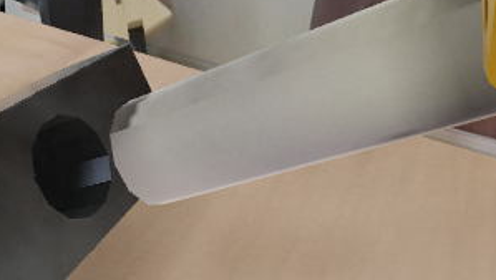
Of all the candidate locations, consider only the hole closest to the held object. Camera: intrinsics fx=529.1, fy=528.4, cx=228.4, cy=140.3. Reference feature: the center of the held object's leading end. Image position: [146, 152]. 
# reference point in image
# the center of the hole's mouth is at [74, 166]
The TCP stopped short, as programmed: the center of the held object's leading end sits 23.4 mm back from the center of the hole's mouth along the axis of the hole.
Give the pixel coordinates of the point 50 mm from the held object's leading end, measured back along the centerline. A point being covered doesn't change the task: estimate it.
[336, 91]

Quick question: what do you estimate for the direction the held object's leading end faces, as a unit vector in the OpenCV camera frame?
[-0.85, 0.26, 0.46]

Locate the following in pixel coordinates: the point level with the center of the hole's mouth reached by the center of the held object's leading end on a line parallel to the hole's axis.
[77, 171]

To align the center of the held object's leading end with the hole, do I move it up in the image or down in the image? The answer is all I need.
up

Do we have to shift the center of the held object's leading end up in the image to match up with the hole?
yes

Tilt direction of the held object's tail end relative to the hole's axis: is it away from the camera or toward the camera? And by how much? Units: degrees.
toward, 1 degree
